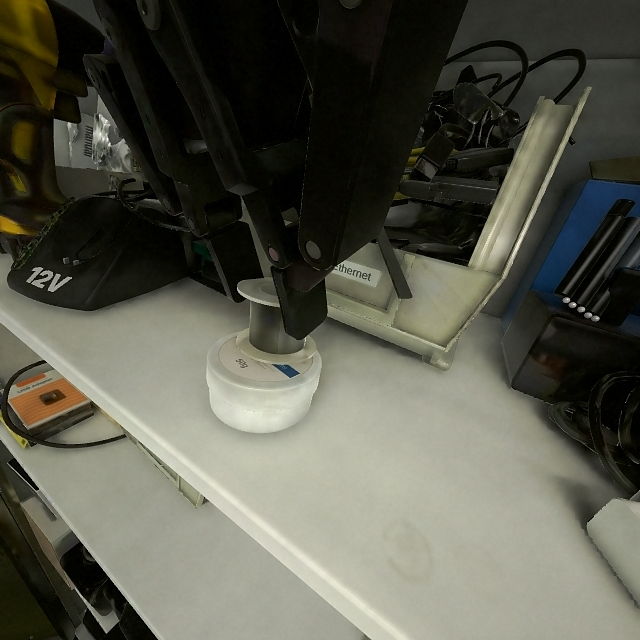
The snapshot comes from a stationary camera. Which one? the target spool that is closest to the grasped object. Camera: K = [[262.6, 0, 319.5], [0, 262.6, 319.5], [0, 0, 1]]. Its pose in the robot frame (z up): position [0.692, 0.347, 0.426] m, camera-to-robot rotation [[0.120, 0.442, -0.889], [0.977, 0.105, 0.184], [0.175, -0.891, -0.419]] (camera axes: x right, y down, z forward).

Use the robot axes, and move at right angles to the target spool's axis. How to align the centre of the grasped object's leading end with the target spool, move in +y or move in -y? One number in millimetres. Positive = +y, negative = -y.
-4.6

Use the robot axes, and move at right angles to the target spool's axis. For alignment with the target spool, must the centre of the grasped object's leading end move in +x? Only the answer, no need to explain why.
Yes

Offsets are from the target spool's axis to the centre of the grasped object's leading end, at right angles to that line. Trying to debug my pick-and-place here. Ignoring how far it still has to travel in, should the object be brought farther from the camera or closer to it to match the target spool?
Closer

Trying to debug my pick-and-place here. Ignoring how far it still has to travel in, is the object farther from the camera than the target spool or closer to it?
Farther

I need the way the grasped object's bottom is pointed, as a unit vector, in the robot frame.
[0.02, 0.01, -1.00]

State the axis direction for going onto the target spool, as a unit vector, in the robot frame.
[0.00, 0.00, -1.00]

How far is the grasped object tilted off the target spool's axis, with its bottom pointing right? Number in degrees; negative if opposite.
0

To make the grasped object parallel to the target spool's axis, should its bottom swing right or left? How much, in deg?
0°

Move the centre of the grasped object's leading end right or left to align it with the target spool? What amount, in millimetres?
Left, 4.4 mm
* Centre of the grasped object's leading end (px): [277, 343]
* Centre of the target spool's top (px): [267, 353]
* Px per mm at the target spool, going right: 1.9
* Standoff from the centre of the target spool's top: 1.3 mm
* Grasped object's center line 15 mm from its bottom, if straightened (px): [280, 319]
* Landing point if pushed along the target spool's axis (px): [276, 345]
